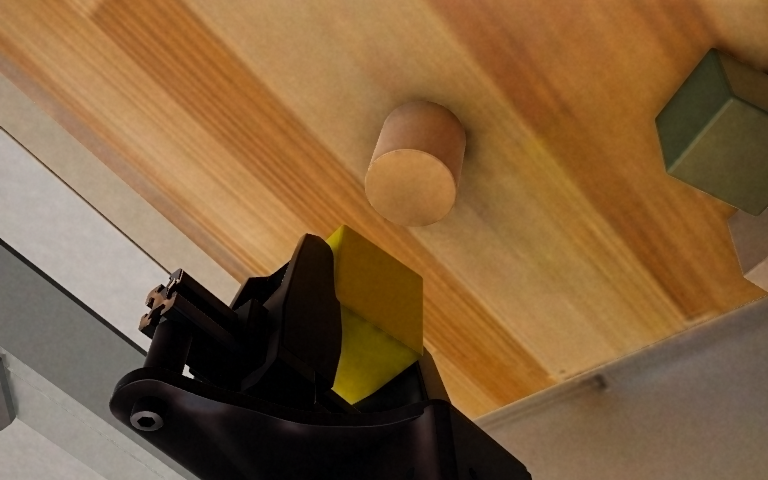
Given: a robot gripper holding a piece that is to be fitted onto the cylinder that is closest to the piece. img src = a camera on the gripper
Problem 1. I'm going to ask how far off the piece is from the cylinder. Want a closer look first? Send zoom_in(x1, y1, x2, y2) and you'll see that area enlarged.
zoom_in(200, 120, 530, 450)
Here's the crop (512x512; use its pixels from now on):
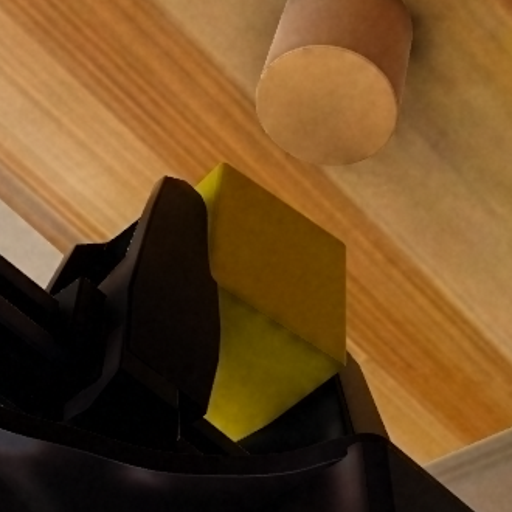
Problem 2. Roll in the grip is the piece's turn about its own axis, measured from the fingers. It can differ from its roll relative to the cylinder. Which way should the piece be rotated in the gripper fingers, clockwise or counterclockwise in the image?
Clockwise
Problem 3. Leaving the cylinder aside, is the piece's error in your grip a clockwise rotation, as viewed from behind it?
No
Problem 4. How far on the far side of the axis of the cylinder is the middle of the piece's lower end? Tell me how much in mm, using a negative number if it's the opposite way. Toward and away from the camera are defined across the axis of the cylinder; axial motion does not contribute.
9.0
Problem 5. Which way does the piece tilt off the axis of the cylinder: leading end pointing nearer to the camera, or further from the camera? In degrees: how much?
2 deg further
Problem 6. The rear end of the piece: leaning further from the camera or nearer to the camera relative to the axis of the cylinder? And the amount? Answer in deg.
2 deg nearer
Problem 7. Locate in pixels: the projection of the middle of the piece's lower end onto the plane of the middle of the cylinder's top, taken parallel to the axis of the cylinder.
(270, 132)
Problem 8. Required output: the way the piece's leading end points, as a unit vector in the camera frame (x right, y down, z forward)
[0.04, -0.62, 0.78]
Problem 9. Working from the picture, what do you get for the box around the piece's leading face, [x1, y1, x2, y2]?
[120, 156, 349, 331]
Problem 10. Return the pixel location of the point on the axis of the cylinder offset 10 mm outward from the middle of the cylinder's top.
(318, 139)
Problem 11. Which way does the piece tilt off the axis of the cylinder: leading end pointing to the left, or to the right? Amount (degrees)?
7 deg left
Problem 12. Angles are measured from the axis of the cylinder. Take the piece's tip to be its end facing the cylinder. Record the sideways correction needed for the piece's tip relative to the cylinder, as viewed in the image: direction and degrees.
Right, 7°
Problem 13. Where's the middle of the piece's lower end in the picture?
(233, 249)
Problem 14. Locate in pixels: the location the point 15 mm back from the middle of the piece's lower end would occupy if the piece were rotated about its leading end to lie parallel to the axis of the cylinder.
(214, 309)
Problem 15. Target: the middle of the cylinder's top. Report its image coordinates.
(326, 109)
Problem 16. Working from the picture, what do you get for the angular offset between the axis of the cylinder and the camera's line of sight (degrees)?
35
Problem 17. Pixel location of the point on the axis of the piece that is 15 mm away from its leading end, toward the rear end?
(226, 310)
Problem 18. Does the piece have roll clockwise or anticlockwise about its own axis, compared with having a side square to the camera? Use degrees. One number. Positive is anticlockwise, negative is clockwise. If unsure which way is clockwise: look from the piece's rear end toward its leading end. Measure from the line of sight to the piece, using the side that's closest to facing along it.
-34
